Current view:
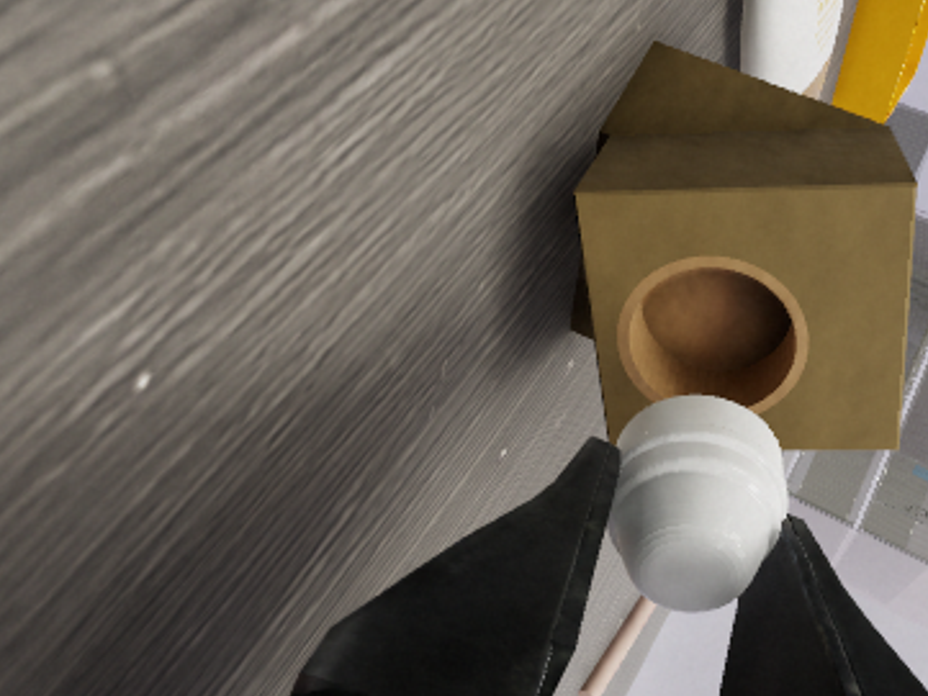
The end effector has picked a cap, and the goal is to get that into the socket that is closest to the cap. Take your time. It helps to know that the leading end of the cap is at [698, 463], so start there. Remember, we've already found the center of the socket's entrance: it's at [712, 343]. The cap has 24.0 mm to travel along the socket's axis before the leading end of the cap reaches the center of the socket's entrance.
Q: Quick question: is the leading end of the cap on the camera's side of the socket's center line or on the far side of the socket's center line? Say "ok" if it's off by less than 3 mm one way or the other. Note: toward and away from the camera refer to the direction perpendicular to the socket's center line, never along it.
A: Far side

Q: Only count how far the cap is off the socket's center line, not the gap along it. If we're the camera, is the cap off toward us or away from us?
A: away from us

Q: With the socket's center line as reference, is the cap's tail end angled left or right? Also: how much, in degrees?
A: Right, 1°

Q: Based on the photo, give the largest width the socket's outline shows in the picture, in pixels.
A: 168 px

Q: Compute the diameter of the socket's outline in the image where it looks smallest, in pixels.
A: 144 px

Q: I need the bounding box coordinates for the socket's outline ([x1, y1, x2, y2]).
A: [628, 267, 796, 413]

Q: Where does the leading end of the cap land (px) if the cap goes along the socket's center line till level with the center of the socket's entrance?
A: [706, 396]

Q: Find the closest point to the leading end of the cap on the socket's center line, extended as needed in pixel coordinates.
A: [704, 405]
